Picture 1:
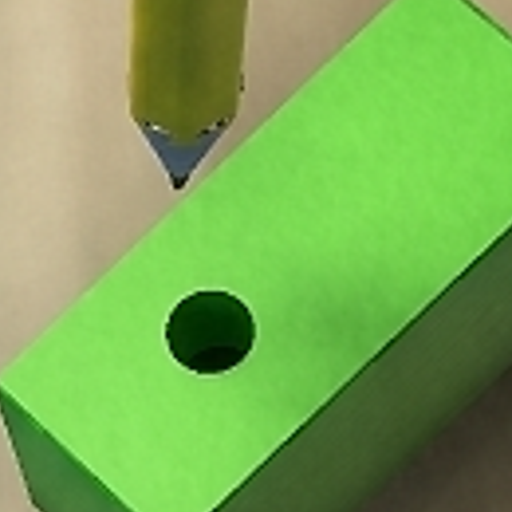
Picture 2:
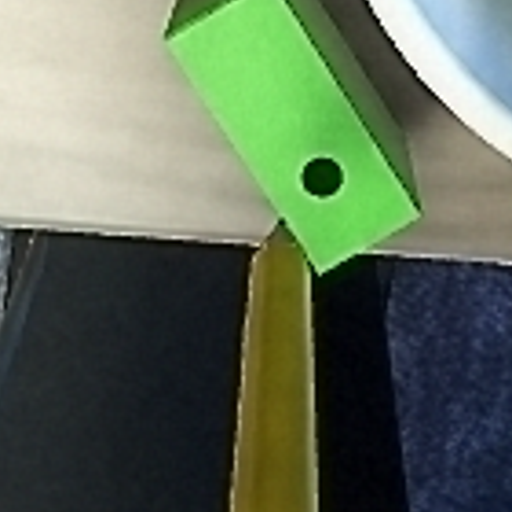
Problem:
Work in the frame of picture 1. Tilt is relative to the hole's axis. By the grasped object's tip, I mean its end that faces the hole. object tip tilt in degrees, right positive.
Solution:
-5
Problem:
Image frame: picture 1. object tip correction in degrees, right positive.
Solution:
5
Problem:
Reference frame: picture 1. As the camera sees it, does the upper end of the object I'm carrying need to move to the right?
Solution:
No
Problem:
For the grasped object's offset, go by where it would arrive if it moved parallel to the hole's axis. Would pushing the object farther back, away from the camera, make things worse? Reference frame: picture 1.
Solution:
Yes
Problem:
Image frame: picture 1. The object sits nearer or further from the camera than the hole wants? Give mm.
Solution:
Further, 5.8 mm.
